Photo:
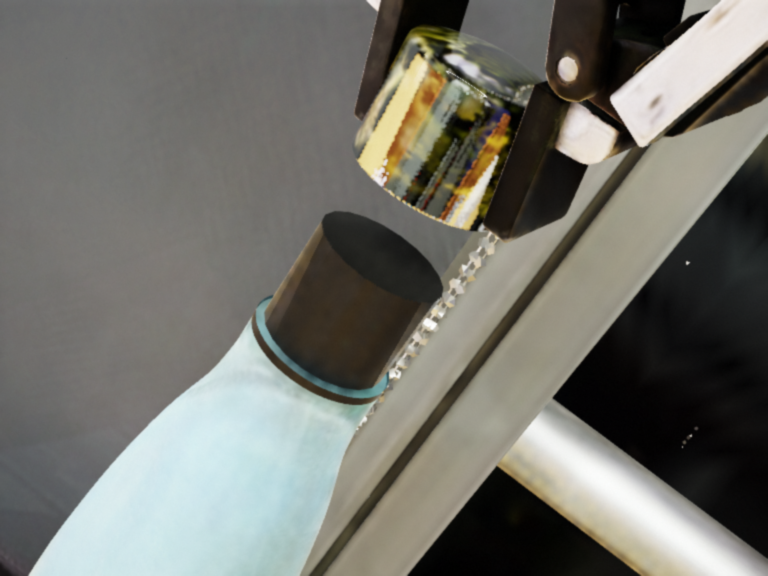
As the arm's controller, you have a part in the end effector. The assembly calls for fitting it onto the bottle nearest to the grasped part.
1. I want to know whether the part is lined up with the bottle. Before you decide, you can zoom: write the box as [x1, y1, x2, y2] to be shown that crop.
[240, 0, 600, 360]
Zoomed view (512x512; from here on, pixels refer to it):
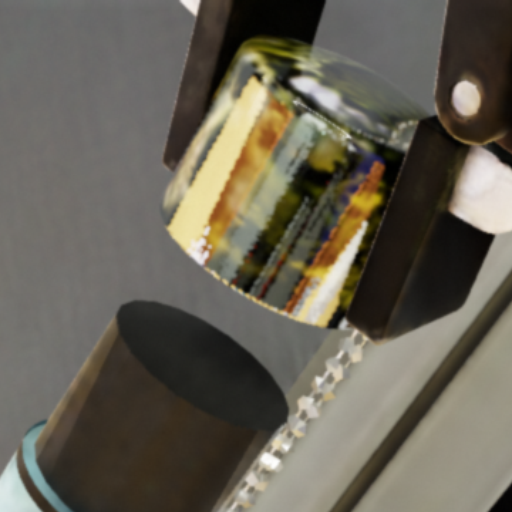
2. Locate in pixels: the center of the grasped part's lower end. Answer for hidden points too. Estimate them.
(266,258)
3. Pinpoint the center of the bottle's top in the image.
(204,362)
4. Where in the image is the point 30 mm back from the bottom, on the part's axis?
(361,96)
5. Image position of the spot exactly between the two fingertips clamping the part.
(301,242)
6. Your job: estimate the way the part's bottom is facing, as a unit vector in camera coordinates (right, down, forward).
[-0.46, 0.77, 0.45]
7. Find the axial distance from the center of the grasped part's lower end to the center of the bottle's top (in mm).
20.9 mm
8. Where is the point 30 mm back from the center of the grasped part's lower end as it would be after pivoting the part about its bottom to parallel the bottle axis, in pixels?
(371,100)
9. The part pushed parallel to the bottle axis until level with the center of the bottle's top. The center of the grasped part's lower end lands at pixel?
(200,358)
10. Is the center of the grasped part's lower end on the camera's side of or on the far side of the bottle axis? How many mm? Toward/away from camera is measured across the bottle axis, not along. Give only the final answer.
far side, 0.2 mm
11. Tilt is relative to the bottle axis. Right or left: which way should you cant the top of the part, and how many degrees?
Right, 3 degrees
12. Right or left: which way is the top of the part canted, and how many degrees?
Left, 3 degrees
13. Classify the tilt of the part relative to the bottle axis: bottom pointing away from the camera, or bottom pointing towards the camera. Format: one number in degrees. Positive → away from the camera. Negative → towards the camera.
3
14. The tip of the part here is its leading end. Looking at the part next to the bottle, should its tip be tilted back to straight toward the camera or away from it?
Its tip should be tilted back toward the camera.
